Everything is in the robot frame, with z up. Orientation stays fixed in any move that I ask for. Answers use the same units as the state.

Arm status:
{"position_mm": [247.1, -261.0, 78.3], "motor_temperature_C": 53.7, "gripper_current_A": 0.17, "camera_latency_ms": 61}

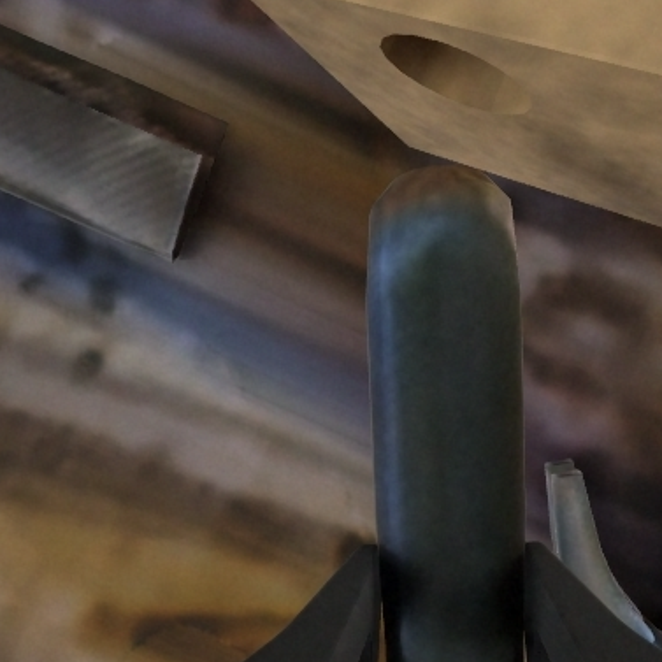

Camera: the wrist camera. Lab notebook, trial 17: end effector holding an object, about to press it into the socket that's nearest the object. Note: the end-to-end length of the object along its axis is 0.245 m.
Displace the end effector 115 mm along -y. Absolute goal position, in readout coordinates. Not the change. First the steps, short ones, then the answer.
Now at [247.1, -261.0, 78.3]
Move by [0.0, -115.0, 0.0]
x: 247.1 + 0.0 = 247.1
y: -261.0 - 115.0 = -376.0
z: 78.3 + 0.0 = 78.3
Answer: [247.1, -376.0, 78.3]
